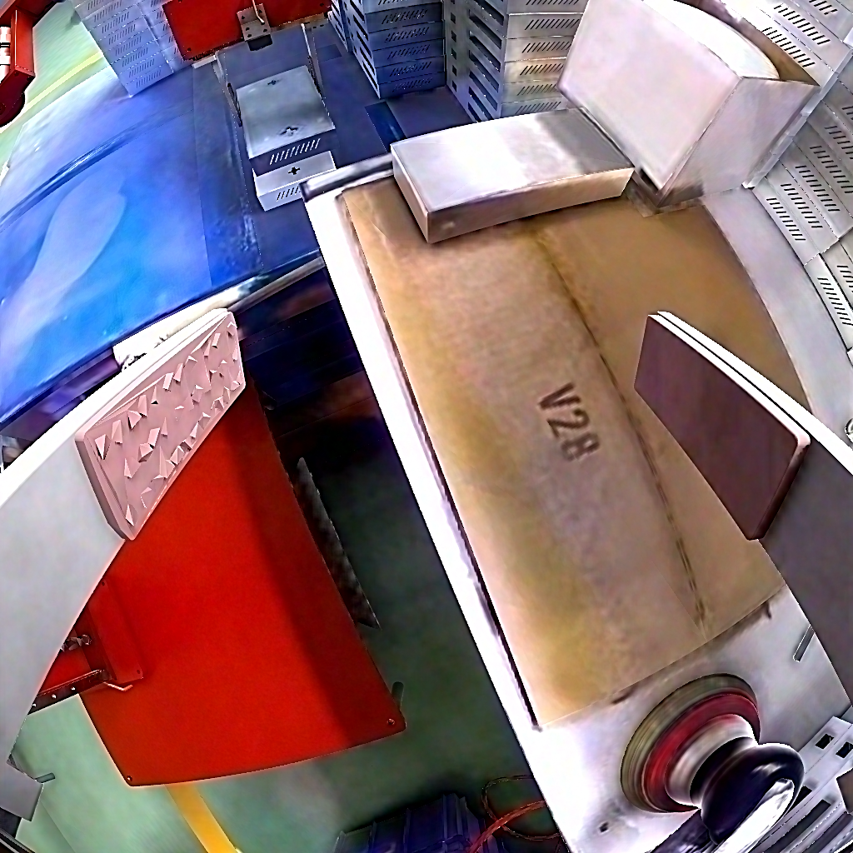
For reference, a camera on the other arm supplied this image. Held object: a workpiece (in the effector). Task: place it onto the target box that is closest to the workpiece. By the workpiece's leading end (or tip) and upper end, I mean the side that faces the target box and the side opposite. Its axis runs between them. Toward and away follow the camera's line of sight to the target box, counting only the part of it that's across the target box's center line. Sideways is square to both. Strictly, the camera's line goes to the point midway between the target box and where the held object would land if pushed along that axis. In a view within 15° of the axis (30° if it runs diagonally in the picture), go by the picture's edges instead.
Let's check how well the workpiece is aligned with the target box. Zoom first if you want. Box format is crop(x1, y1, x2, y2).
crop(190, 20, 410, 240)
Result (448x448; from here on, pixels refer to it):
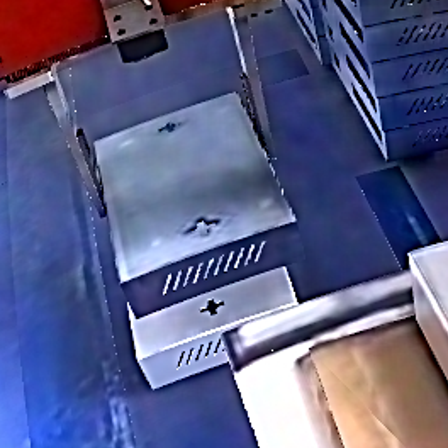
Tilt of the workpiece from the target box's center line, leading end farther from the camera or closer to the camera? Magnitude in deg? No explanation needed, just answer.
2.4° closer
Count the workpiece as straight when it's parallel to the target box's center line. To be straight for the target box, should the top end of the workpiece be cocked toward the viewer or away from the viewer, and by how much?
Toward the viewer, 2.4°
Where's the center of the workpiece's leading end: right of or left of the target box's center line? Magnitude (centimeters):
0.7 cm right
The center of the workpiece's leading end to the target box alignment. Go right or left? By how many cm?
0.7 cm left
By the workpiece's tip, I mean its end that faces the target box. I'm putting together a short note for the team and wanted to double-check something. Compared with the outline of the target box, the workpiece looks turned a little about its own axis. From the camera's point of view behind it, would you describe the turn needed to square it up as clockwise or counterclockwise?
Clockwise
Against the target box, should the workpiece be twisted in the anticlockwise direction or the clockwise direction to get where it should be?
clockwise
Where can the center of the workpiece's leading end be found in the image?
(195, 209)
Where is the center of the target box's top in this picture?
(194, 244)
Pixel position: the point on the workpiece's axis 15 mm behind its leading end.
(188, 190)
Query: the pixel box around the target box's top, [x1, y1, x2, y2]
[110, 152, 298, 360]
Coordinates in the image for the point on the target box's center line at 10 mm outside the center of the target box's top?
(190, 232)
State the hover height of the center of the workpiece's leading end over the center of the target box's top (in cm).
2.6
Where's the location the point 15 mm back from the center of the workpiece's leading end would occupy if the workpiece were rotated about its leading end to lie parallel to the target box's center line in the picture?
(188, 190)
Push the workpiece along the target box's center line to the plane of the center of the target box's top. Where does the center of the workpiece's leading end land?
(206, 240)
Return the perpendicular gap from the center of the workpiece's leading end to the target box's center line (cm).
0.7
